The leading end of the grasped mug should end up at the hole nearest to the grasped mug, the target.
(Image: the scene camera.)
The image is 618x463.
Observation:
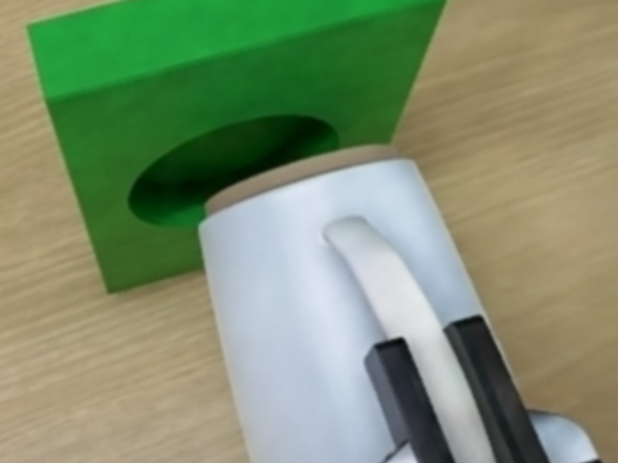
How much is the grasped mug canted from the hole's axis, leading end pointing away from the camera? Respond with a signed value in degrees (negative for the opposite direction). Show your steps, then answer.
If it were straight, the grasped mug would be seen about 67° from end-on
It's seen about 81° from end-on
Its rear end leans 81 - 67 = 14° away from the camera, so its leading end points towards the camera
=> -14

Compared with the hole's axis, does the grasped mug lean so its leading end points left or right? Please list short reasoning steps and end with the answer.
Leading end at (297, 177)
50 mm back along its center line: (343, 314)
If it were straight, that would be at (349, 307)
The difference has a component of 7.5 px left
At about 2.99 px/mm, that's 7.5 / 2.99 = 2.5 mm
Its rear end leans asin(2.5 / 50) = 3° that way, so its leading end points right
=> right

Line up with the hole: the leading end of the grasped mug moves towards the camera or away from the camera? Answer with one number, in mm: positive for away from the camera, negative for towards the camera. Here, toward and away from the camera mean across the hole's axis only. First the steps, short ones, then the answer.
Leading end at (297, 177), hole at (233, 176)
Gap along the axis ≈ 13.4 mm
Pushed straight in, it lands at (285, 146)
Its miss has a component of 10.1 px towards the camera
Scale that way ≈ 1.11 px/mm
Offset = 10.1 / 1.11 = 9.1 mm
=> 9.1
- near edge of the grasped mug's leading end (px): (294, 161)
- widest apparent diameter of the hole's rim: 221 px
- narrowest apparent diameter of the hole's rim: 90 px
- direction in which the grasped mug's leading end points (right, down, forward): [-0.26, -0.93, 0.26]
